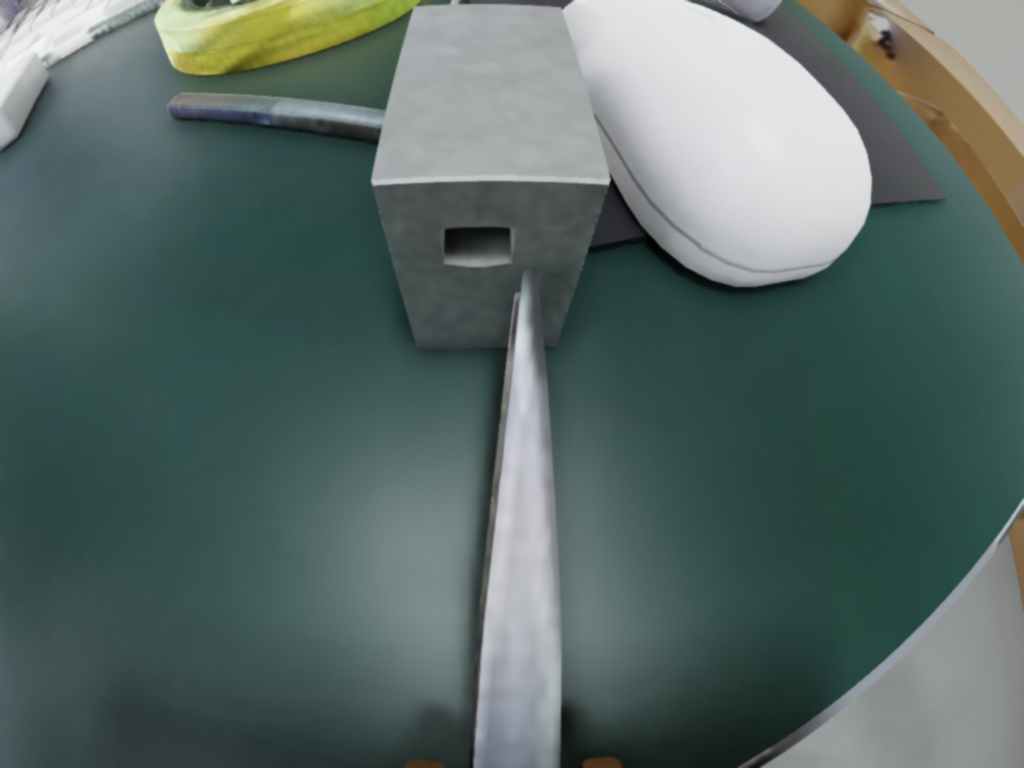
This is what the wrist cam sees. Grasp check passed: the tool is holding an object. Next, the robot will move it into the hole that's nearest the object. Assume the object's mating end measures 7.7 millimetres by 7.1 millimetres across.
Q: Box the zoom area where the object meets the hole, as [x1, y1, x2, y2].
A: [390, 170, 750, 530]
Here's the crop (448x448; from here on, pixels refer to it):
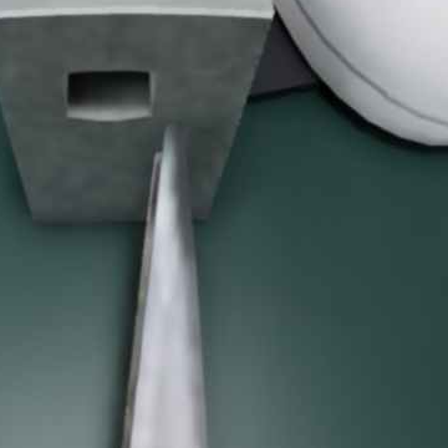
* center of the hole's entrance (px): (109,97)
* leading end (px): (168,141)
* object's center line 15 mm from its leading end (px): (165,286)
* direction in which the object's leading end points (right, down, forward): [0.03, -0.96, 0.28]
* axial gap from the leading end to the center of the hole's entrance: 2.4 mm
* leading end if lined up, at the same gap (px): (109,117)
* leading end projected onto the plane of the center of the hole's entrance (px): (167,122)

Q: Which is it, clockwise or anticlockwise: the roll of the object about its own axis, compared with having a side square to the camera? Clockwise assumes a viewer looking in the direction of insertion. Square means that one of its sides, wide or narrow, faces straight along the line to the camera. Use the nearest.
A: clockwise

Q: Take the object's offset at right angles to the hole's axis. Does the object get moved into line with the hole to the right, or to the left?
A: left

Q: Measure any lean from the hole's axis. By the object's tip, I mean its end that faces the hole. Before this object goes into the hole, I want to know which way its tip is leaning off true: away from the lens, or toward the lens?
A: Toward the lens

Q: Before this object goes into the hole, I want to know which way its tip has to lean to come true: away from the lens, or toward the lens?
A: Away from the lens

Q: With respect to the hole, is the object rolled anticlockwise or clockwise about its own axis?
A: clockwise

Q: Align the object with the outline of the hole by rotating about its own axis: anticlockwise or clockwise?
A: anticlockwise

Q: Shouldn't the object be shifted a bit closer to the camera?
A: Yes

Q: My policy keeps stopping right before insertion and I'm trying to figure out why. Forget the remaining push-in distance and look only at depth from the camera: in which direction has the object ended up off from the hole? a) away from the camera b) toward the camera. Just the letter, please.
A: a
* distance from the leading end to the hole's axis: 7.3 mm
